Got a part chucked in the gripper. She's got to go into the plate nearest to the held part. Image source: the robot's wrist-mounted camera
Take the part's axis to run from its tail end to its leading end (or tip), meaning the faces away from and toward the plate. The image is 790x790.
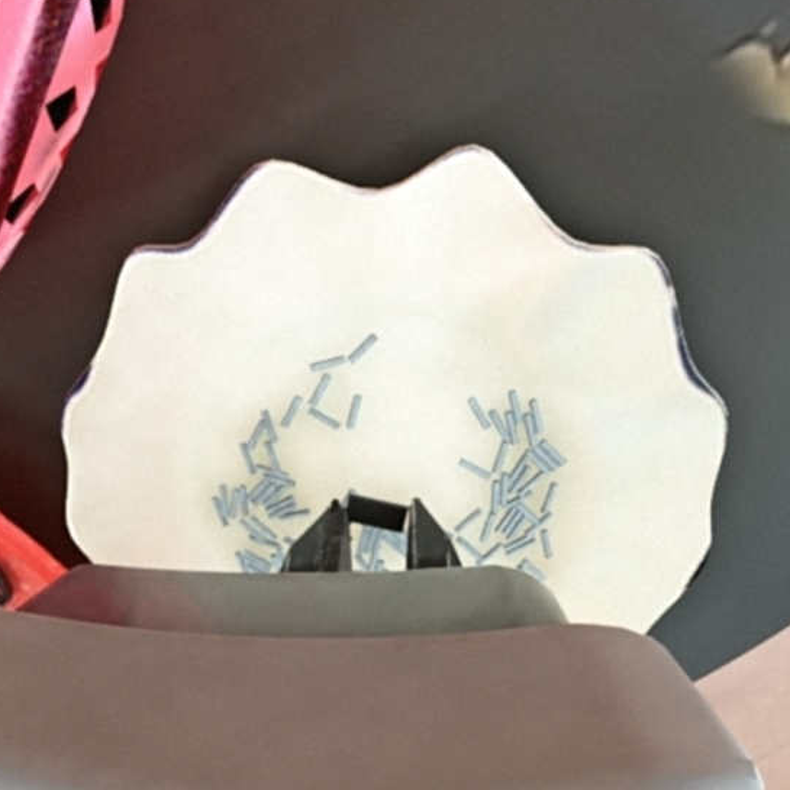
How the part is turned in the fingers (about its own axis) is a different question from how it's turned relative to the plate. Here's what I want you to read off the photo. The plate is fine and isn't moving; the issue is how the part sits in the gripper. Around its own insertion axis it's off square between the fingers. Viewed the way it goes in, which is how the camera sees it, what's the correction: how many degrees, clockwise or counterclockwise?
17 degrees counterclockwise

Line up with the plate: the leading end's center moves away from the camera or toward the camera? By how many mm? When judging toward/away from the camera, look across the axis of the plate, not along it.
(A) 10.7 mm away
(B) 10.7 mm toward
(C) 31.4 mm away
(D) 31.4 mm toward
A

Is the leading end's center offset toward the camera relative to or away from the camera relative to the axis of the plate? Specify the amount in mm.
toward, 10.7 mm

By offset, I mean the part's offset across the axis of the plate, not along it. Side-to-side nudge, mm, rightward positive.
2.9 mm

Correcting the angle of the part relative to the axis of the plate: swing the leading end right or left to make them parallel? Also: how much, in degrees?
0°
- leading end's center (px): [376, 510]
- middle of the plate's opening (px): [385, 524]
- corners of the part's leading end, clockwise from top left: [350, 491], [408, 504], [402, 529], [344, 516]
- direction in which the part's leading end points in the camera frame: [0.02, -0.05, 1.00]
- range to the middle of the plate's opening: 16.6 cm
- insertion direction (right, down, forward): [0.04, -0.17, 0.98]
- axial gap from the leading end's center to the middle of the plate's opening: 13.0 mm
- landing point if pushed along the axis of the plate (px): [379, 488]
